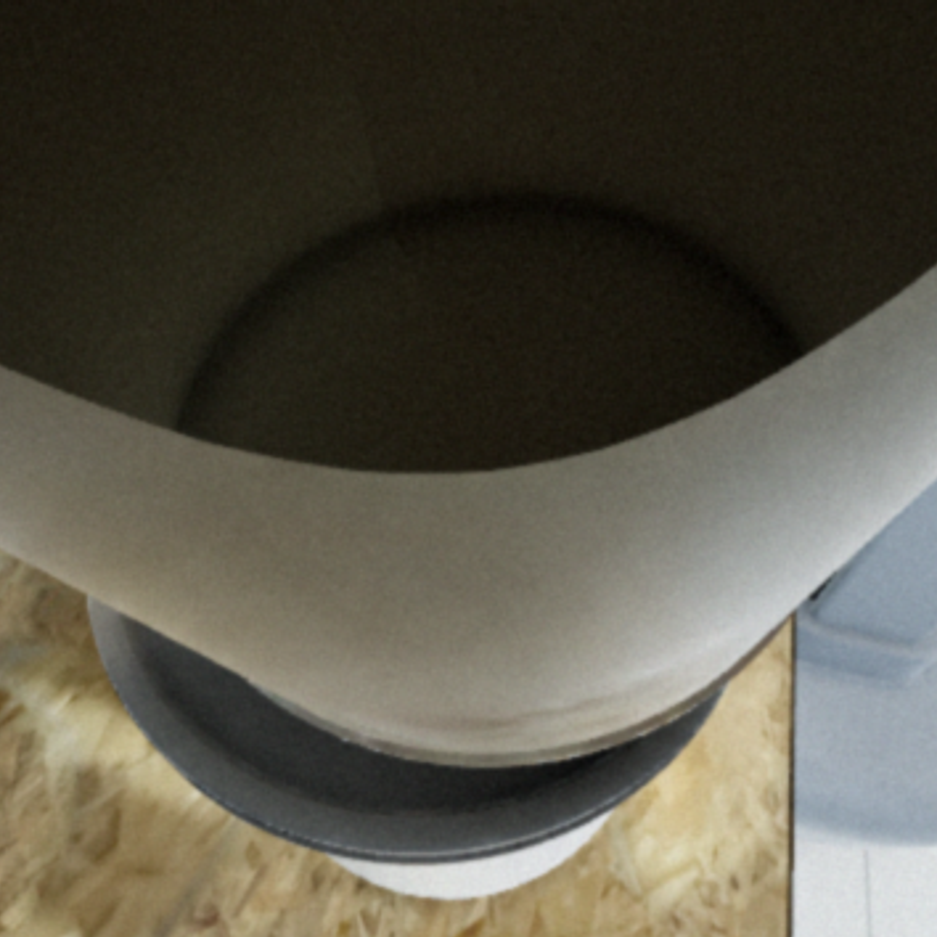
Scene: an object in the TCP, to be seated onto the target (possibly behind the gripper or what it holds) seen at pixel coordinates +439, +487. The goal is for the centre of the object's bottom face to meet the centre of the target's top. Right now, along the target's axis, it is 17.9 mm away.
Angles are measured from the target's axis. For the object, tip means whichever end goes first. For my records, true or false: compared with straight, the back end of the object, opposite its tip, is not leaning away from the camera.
True
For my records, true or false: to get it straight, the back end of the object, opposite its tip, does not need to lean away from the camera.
False
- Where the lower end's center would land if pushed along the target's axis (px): (492,479)
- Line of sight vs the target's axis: 34°
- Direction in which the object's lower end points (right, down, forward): [0.04, 0.46, 0.89]
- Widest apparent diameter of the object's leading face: 667 px
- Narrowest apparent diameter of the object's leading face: 560 px
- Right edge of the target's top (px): (728,483)
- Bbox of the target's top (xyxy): [121, 290, 734, 812]
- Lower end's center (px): (495,417)
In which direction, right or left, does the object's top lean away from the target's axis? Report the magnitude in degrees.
Left, 6°
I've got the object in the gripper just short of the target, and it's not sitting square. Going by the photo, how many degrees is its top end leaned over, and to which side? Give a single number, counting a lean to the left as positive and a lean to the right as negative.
6°
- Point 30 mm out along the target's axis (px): (430,371)
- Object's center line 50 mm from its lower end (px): (456,103)
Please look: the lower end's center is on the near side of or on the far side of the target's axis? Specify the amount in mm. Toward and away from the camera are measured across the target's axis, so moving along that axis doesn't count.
Far side, 1 mm
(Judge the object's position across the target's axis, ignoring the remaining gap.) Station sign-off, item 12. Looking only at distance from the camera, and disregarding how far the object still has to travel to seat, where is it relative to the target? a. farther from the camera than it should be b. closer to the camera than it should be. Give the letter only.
a
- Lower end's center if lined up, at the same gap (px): (434,424)
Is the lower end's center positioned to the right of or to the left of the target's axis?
Right
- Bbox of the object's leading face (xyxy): [165, 200, 832, 766]
